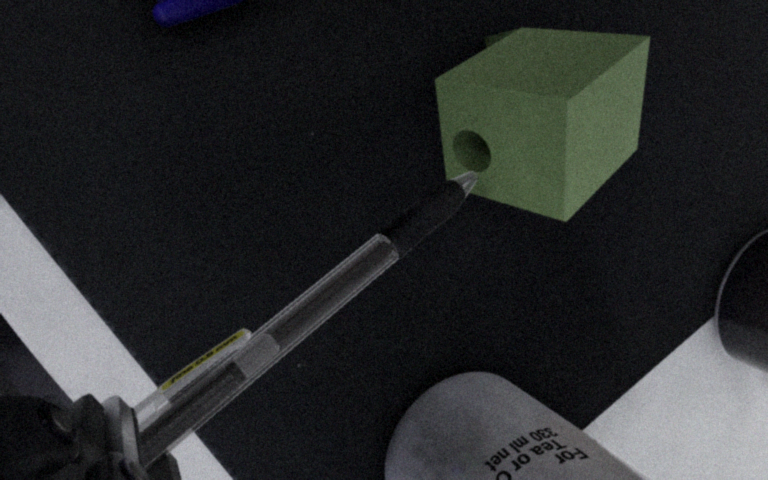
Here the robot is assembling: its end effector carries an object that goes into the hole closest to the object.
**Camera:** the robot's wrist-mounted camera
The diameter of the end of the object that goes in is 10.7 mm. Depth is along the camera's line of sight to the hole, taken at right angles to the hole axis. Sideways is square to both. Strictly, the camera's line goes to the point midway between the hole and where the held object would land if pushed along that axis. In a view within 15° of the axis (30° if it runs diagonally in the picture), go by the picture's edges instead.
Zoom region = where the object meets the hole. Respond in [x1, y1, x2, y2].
[360, 90, 560, 290]
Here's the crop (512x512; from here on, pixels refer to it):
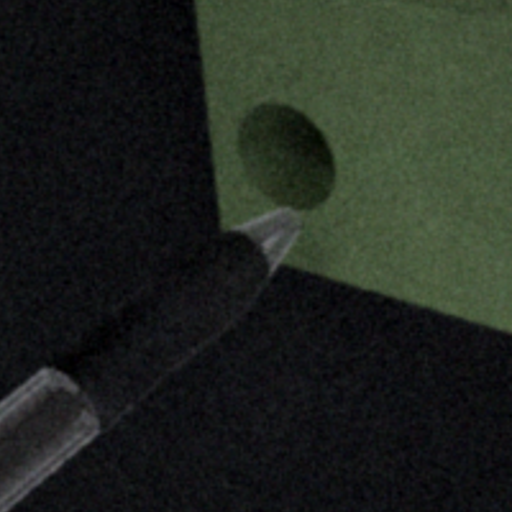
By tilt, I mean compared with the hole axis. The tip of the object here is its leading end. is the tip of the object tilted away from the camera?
no
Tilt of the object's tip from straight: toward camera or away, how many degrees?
Toward, 9°
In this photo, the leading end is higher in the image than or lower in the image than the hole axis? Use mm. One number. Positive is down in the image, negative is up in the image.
7
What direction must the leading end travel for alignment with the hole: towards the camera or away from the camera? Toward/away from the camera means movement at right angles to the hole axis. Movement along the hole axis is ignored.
Away
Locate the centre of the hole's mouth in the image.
[285, 157]
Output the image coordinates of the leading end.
[292, 218]
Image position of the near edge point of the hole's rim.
[319, 129]
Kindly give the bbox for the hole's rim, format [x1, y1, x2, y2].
[237, 102, 335, 210]
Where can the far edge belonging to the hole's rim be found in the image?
[253, 183]
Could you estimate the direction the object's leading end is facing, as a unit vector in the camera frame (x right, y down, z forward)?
[0.72, -0.58, 0.39]
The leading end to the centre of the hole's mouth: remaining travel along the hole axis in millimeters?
8 mm
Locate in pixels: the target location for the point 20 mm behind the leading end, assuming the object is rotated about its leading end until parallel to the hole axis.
[195, 294]
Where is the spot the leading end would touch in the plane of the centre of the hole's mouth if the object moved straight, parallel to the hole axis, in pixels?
[327, 190]
